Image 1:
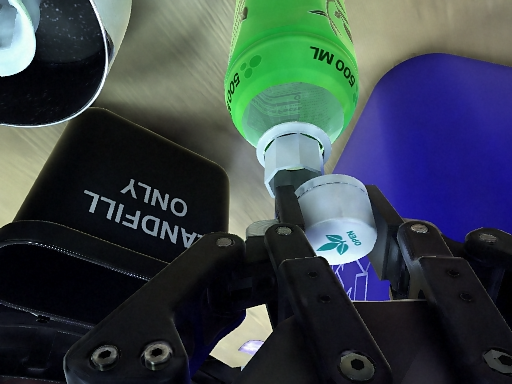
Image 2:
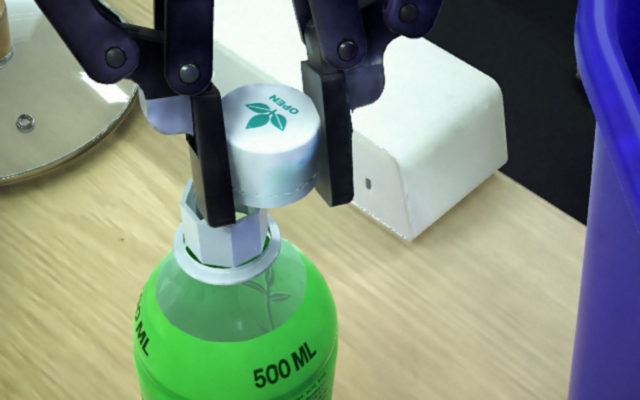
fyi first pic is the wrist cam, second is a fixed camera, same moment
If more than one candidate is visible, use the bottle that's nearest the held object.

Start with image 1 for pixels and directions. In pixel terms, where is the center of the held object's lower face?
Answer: (328, 199)
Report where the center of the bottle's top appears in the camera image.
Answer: (295, 184)
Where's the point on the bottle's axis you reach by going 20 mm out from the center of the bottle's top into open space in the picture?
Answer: (296, 225)
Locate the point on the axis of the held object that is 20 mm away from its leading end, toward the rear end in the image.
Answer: (336, 242)
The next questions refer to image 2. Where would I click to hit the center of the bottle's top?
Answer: (223, 196)
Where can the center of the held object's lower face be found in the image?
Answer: (266, 171)
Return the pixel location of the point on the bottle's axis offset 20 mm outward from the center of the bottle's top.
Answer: (218, 145)
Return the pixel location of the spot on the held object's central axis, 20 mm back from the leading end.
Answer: (266, 117)
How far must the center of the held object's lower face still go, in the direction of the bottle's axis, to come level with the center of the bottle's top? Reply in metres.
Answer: 0.007 m
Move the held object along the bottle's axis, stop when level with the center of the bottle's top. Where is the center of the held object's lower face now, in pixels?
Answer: (267, 188)
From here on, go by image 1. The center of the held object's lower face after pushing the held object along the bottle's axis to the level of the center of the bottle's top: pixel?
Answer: (327, 186)
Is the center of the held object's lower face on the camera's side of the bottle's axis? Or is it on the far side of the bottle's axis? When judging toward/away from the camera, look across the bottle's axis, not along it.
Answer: far side
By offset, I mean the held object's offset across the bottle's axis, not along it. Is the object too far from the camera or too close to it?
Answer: Too far from the camera, by 3 mm.
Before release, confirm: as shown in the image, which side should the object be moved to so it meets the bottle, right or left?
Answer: Left
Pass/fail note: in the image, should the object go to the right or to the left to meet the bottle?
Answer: To the left
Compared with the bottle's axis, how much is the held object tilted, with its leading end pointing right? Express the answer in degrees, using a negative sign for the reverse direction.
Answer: -3
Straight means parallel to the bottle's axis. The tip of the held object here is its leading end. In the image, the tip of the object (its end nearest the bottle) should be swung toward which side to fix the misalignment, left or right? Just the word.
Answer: right
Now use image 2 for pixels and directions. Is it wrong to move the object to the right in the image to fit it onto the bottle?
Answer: Yes
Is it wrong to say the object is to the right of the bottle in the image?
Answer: No
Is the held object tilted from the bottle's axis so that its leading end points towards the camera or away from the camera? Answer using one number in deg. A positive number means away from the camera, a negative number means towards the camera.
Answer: -2
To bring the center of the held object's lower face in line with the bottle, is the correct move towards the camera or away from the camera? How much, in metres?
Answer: towards, 0.002 m
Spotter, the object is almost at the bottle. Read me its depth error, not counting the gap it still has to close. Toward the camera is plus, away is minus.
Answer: -2 mm
